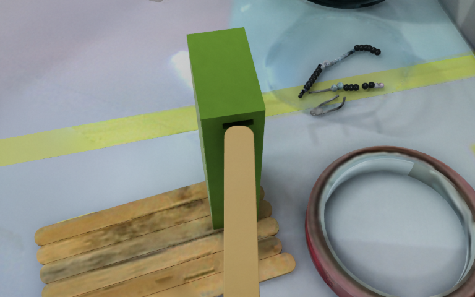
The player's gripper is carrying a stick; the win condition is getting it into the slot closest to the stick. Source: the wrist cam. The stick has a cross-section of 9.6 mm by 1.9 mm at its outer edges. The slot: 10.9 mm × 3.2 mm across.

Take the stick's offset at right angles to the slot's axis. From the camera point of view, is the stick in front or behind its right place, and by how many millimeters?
In front, 4.1 mm
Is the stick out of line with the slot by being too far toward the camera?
Yes
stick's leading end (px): (238, 127)
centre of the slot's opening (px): (238, 124)
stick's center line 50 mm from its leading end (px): (241, 276)
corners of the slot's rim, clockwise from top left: (222, 123), (254, 118), (254, 124), (222, 129)
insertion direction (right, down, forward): [-0.17, -0.82, 0.54]
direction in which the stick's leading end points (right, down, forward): [-0.01, -0.84, 0.55]
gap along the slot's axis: 4.2 mm
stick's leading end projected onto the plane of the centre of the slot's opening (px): (236, 117)
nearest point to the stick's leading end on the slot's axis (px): (240, 133)
